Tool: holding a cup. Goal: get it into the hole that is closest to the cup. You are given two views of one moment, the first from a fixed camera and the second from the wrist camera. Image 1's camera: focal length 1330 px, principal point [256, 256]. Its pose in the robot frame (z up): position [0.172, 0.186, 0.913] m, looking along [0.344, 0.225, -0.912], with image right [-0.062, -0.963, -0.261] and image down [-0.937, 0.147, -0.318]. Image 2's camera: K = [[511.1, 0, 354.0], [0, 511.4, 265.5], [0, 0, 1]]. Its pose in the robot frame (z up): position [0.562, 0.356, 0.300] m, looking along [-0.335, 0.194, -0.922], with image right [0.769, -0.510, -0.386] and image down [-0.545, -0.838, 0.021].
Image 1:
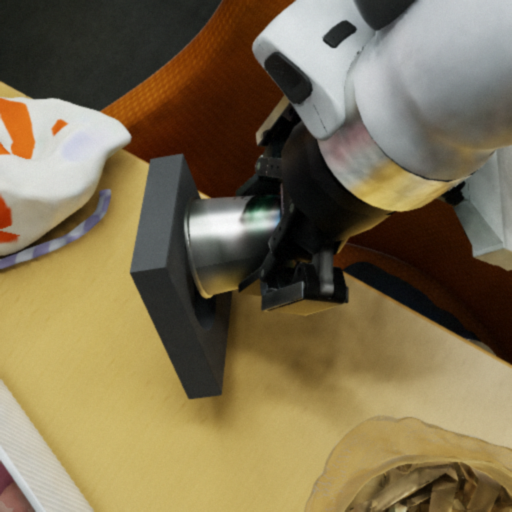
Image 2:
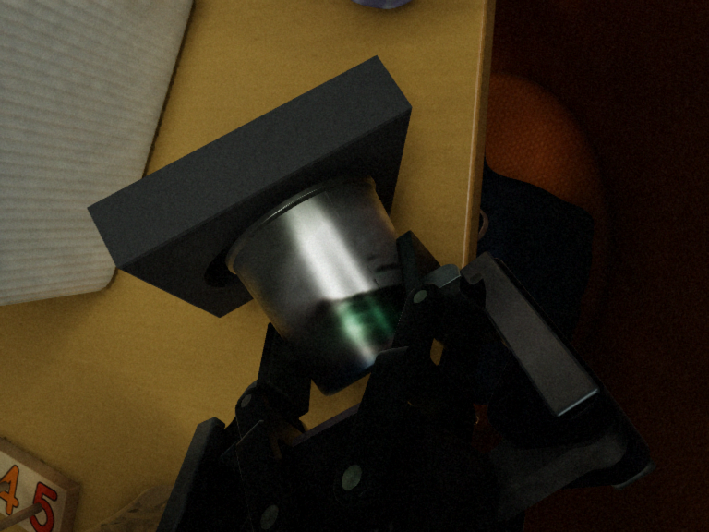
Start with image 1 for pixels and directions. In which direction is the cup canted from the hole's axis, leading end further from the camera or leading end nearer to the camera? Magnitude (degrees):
nearer, 1°

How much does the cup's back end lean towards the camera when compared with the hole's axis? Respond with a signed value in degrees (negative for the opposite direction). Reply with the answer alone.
-1

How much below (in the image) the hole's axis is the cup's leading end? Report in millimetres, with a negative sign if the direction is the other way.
-20.9

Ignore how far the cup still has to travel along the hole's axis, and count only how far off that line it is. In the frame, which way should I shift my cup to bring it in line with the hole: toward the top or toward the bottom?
bottom

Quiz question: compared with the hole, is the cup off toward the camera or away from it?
Toward it
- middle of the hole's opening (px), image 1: [200, 279]
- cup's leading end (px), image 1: [199, 247]
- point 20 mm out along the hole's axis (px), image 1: [229, 275]
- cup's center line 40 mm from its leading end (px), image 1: [257, 239]
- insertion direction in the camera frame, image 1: [-0.96, 0.15, 0.22]
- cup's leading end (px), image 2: [302, 225]
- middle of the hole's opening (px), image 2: [277, 245]
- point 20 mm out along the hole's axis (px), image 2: [300, 283]
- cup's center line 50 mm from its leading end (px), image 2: [366, 331]
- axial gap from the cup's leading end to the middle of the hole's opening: 3.0 mm
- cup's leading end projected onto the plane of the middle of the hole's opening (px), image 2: [298, 219]
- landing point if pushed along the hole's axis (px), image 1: [195, 248]

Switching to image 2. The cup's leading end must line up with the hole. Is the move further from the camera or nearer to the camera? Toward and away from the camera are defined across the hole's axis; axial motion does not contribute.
further

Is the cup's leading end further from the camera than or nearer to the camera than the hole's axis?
nearer
